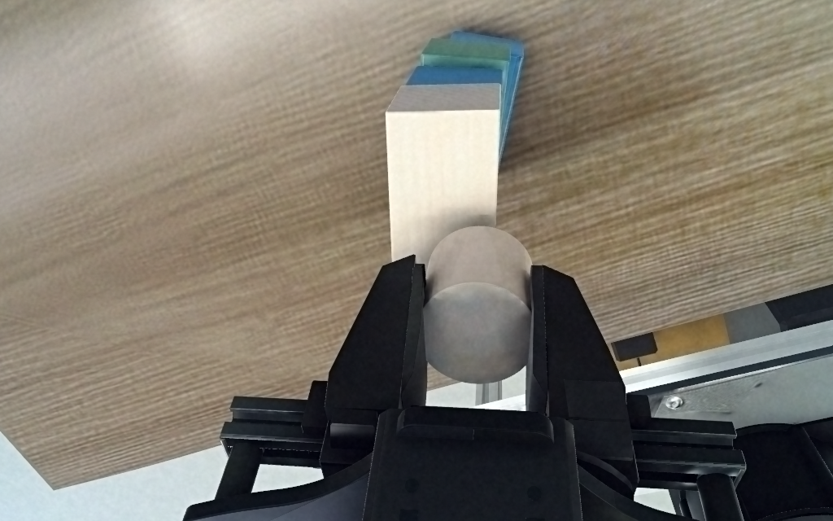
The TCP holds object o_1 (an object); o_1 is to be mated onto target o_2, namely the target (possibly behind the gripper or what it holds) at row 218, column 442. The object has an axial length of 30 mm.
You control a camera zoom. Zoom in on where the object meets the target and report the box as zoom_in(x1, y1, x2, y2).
zoom_in(270, 0, 730, 460)
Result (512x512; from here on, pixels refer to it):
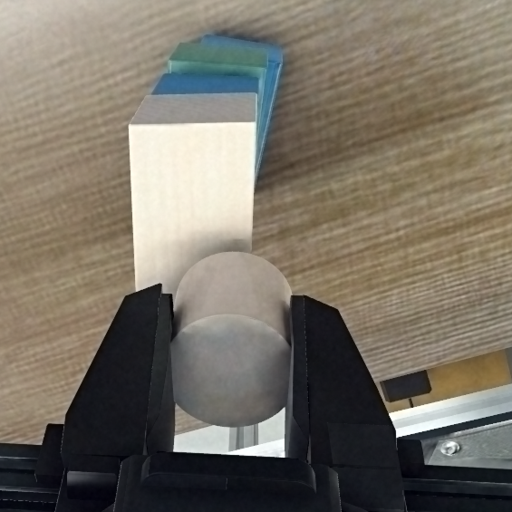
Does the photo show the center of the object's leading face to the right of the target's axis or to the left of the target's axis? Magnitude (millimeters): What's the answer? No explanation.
11.9 mm right
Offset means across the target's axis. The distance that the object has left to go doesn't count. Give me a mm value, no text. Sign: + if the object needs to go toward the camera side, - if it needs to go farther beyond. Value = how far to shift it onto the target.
11.8
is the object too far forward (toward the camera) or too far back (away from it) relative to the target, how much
too far back, 11.8 mm
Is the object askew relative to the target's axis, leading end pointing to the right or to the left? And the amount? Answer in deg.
0 degrees
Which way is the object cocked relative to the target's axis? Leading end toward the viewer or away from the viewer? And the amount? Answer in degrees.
0 degrees
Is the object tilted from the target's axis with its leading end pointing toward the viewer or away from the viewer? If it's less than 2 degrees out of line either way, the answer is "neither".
neither
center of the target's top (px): (191, 243)
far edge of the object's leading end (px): (227, 352)
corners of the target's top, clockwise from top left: (126, 121), (257, 122), (248, 348), (136, 344)
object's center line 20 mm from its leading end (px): (231, 348)
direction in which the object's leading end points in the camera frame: [0.12, -0.47, 0.87]
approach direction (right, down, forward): [0.11, -0.47, 0.87]
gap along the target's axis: 6.9 mm
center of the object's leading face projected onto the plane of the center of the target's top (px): (234, 290)
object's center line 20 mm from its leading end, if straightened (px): (231, 348)
